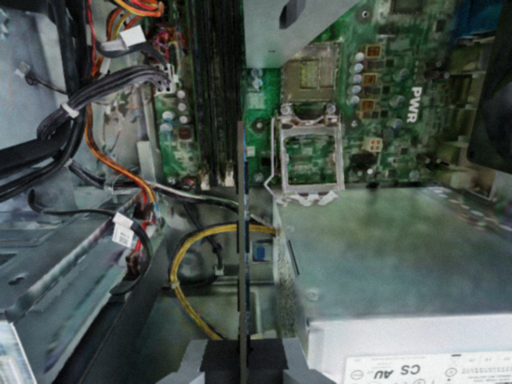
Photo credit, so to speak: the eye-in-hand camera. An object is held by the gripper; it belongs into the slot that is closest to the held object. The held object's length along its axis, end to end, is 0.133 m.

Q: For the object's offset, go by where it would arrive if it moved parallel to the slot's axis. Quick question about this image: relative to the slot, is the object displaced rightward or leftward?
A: It's displaced leftward.
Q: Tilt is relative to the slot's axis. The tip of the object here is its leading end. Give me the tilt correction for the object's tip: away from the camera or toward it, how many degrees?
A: Toward the camera, 18.5°
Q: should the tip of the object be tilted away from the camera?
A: no
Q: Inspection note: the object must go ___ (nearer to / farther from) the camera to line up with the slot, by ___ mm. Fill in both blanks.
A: Farther from, 2 mm
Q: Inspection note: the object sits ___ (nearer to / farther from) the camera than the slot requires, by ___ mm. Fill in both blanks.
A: Nearer to, 2 mm
